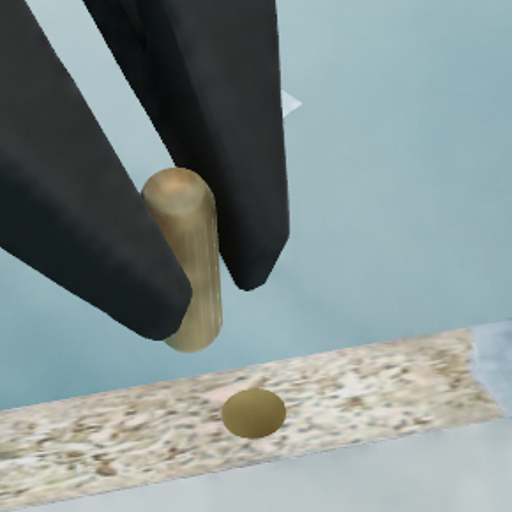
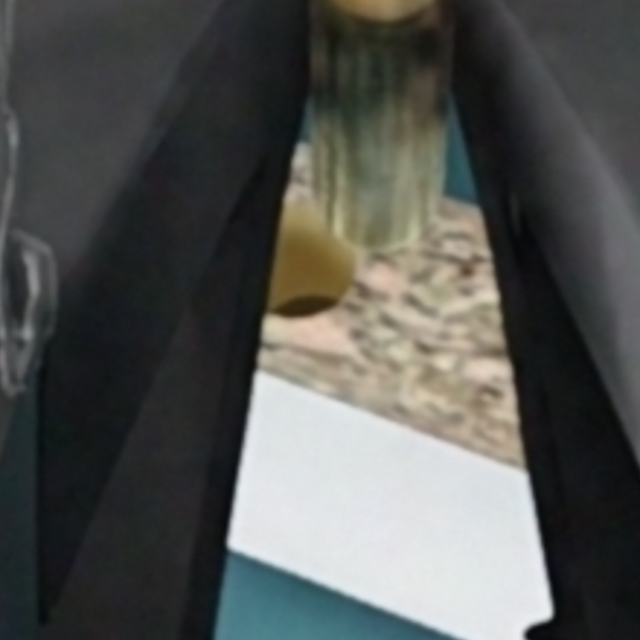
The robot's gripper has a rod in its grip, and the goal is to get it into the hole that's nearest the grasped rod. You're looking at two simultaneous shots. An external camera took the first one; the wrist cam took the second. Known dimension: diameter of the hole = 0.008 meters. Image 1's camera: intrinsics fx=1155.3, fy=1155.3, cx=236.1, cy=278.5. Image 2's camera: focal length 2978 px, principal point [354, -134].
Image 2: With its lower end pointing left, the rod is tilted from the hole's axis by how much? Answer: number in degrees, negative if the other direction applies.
5.5
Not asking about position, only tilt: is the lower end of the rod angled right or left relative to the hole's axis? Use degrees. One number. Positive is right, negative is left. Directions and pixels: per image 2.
-5.5
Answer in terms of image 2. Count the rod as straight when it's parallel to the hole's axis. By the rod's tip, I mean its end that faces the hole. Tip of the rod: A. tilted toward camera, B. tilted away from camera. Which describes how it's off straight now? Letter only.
A
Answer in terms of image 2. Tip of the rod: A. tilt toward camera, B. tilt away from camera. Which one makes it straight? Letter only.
B
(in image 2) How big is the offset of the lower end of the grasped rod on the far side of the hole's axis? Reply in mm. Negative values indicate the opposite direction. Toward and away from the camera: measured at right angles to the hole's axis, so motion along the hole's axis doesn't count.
-4
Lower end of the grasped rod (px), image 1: [189, 331]
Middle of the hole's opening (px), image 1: [253, 413]
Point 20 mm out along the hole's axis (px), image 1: [246, 300]
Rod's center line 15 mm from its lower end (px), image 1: [181, 251]
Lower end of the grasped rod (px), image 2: [375, 209]
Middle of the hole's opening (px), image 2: [295, 261]
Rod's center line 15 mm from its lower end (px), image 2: [380, 72]
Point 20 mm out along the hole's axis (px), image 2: [269, 142]
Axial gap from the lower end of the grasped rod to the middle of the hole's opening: 16 mm
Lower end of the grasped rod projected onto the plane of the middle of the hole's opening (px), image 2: [388, 301]
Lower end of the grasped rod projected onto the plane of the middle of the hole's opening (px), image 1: [200, 420]
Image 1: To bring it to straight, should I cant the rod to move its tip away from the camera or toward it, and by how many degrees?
Tip toward the camera, 9.7°
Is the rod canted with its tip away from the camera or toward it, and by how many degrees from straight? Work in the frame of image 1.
Tip away from the camera, 9.7°
